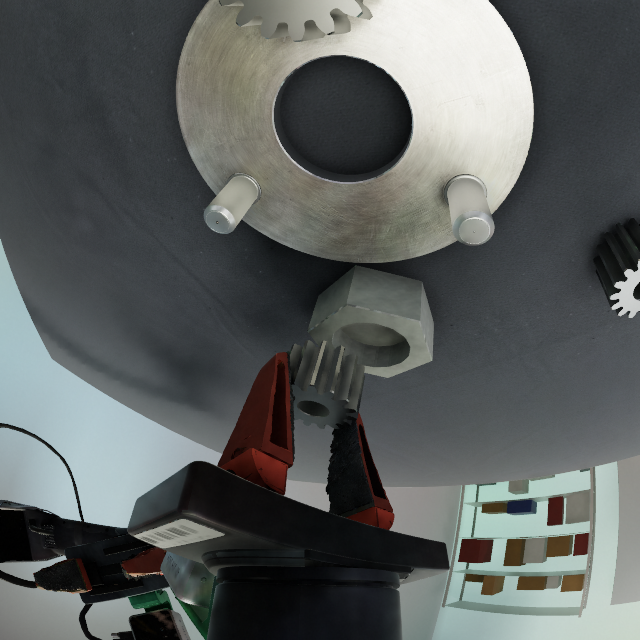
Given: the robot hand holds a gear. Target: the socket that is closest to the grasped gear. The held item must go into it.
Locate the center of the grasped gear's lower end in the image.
(324, 366)

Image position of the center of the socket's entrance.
(370, 347)

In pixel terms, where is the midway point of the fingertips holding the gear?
(320, 382)

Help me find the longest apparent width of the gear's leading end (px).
82 px

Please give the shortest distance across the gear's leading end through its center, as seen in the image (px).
47 px

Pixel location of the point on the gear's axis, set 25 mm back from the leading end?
(313, 408)

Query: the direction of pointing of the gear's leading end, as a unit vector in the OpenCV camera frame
[0.23, -0.70, 0.67]

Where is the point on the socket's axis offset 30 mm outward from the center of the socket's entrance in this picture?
(361, 397)

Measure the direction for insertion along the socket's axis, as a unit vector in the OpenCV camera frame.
[0.24, -0.78, 0.58]

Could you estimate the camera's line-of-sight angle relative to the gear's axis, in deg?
55°

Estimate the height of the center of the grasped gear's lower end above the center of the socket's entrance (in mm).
18 mm

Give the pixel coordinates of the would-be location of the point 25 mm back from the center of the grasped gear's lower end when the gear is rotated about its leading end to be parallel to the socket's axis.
(312, 411)

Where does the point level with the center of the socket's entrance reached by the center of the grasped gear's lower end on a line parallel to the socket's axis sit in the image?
(332, 337)

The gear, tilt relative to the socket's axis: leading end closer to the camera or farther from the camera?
farther

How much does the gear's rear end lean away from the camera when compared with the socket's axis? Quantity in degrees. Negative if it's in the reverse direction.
-7

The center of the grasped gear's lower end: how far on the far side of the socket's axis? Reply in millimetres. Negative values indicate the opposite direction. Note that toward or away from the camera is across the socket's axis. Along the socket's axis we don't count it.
-1
